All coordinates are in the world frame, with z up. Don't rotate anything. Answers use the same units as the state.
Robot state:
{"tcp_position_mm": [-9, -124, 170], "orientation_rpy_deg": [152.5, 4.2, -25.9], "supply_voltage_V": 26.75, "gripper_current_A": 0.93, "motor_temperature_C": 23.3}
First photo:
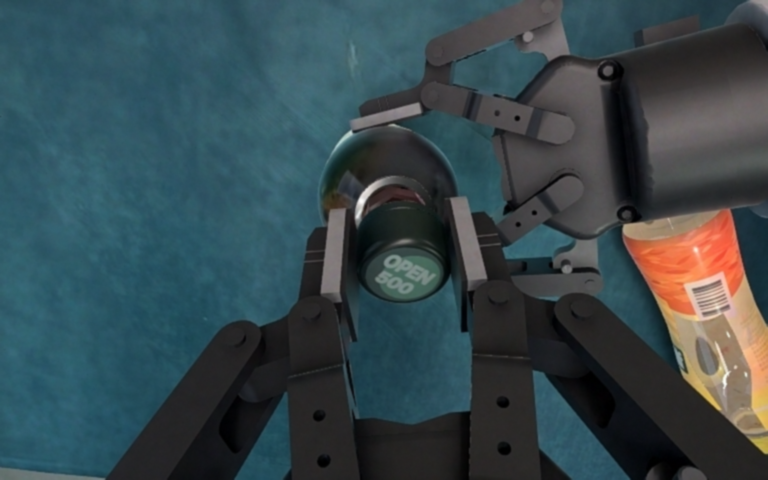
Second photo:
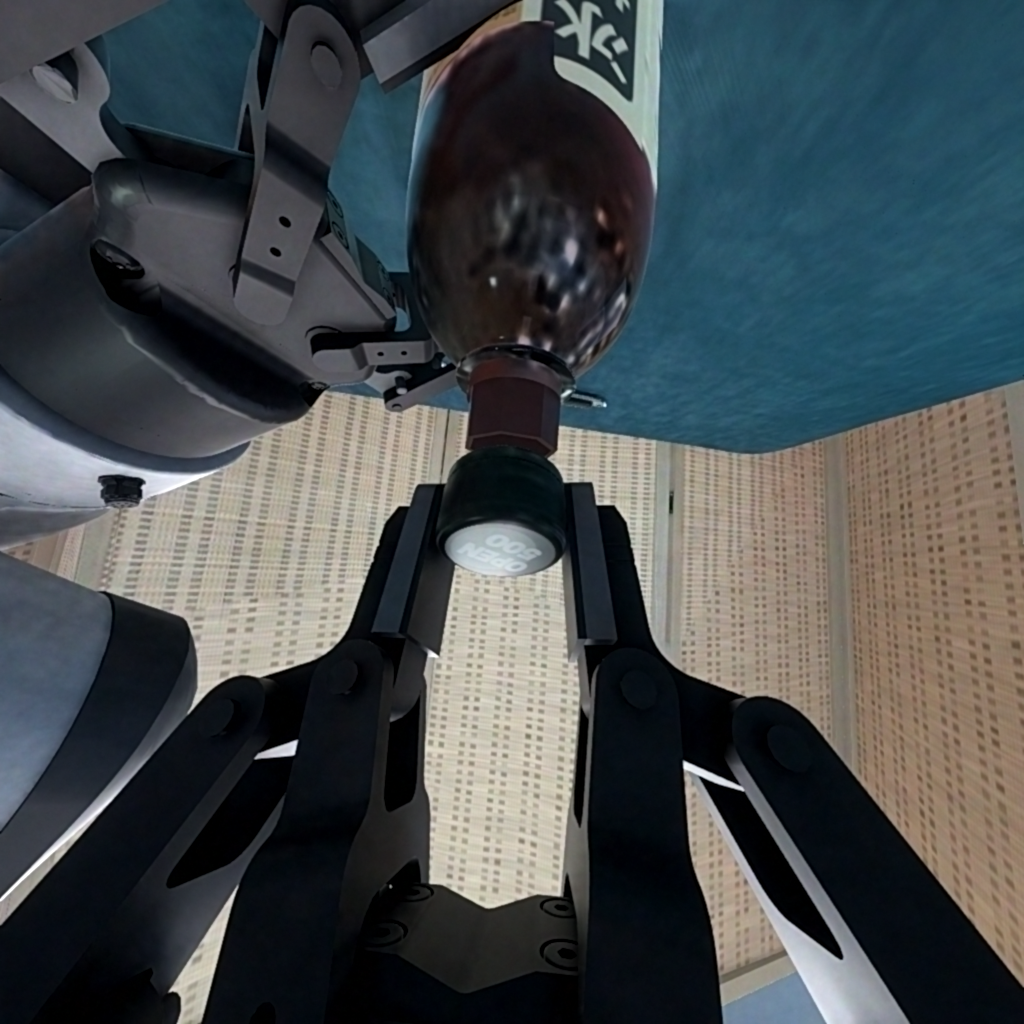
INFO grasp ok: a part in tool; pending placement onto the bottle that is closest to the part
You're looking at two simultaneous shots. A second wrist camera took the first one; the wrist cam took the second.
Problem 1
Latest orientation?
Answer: [152.5, 4.2, -25.9]
